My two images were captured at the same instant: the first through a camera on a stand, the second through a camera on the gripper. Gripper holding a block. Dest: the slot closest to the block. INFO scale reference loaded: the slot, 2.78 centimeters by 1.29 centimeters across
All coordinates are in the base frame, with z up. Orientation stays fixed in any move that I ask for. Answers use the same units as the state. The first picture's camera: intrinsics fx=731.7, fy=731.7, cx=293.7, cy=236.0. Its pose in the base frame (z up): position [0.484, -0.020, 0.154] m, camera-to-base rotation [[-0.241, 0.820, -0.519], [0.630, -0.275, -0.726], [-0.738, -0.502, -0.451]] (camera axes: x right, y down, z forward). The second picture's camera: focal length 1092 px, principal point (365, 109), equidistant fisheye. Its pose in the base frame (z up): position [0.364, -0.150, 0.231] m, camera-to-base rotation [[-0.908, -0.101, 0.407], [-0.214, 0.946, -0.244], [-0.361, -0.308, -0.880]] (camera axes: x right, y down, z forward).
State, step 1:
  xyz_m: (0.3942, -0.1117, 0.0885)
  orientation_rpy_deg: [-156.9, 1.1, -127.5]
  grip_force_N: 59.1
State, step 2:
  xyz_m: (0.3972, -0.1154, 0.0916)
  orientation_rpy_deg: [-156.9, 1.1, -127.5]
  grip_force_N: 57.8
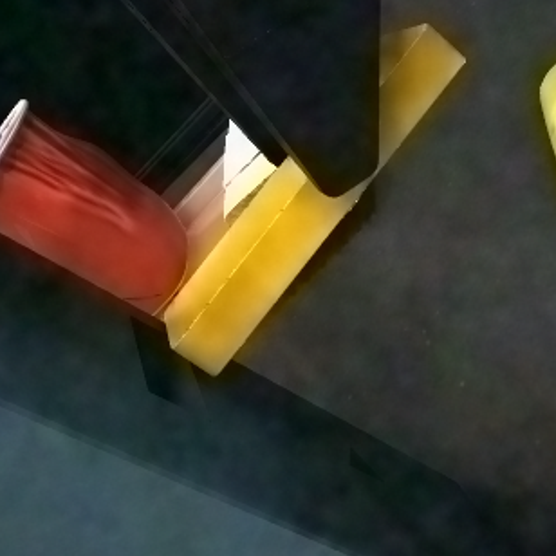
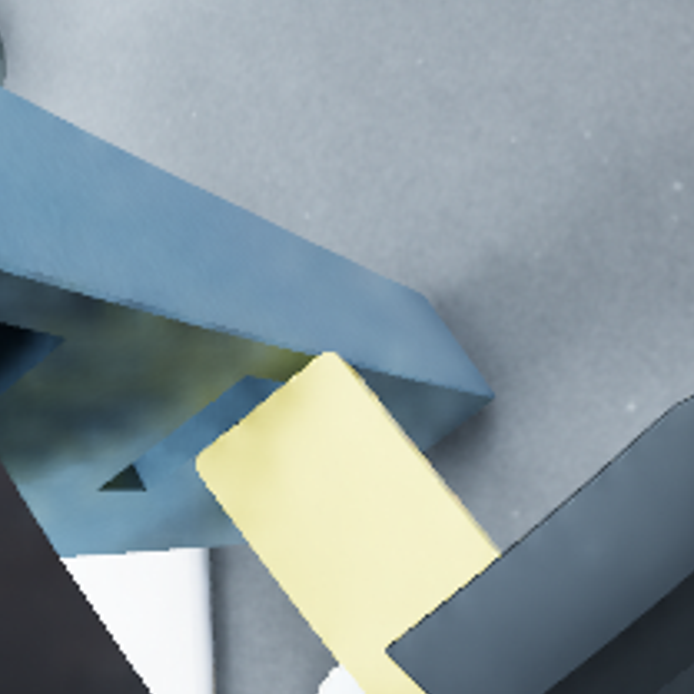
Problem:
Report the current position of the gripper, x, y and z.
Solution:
(0.3972, -0.1154, 0.0916)
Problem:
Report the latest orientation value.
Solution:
[-156.9, 1.1, -127.5]
